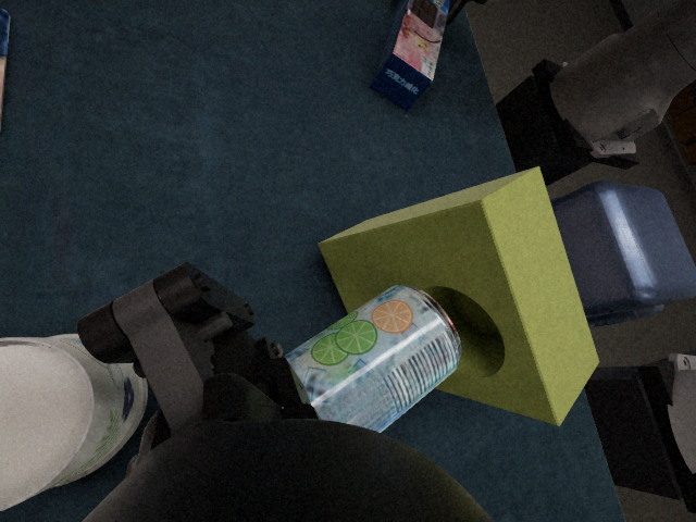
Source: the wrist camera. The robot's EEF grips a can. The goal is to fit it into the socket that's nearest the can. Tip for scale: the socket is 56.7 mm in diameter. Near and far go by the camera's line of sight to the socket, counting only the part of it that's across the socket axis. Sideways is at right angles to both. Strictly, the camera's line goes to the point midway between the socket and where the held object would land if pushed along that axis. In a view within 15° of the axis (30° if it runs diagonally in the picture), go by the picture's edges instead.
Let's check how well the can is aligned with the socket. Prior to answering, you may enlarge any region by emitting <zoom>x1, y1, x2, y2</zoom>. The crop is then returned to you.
<zoom>310, 160, 630, 480</zoom>
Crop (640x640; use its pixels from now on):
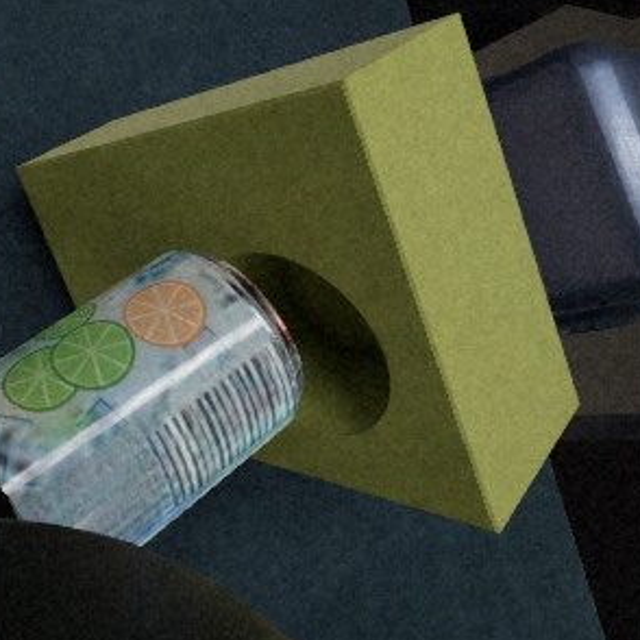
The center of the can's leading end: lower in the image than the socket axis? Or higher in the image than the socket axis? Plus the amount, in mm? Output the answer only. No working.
13.0 mm higher
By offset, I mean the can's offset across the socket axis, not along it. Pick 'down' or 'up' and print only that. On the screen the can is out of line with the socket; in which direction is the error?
up
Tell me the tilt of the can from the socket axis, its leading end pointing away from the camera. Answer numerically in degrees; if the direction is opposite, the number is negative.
-11
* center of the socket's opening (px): (289, 345)
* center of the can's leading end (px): (234, 327)
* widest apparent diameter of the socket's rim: 221 px
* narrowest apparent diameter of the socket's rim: 132 px
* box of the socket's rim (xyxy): [208, 252, 390, 435]
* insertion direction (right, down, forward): [0.74, -0.41, 0.53]
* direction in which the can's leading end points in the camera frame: [0.81, -0.47, 0.35]
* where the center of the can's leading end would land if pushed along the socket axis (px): (251, 312)
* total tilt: 11°
